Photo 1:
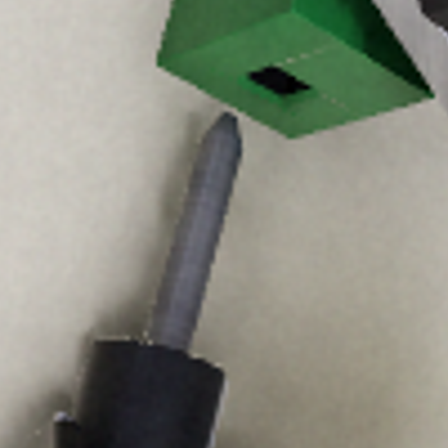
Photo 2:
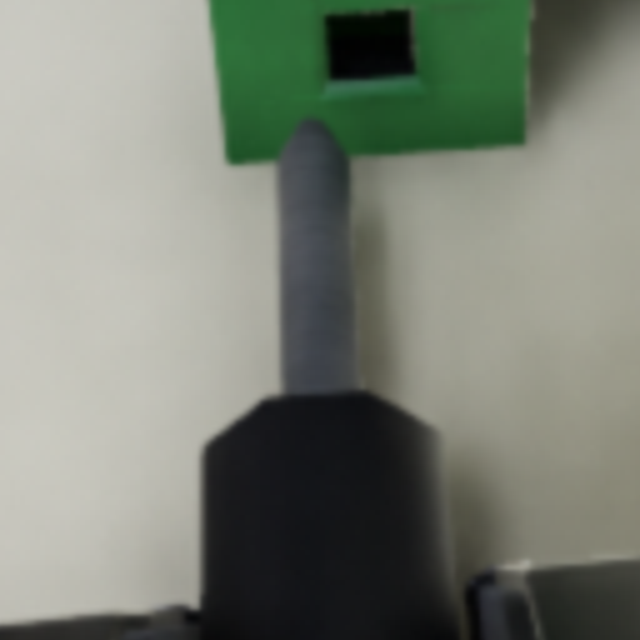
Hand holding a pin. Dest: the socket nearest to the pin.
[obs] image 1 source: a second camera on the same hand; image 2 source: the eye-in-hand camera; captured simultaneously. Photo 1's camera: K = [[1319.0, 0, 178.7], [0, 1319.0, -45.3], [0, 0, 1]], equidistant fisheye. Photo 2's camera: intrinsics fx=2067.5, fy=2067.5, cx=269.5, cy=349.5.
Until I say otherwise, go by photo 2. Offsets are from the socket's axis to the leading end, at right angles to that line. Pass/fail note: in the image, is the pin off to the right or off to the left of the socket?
Off to the left

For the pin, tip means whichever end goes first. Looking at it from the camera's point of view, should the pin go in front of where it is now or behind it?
front

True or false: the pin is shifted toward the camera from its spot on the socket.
False

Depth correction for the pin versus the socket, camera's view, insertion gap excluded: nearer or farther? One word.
nearer
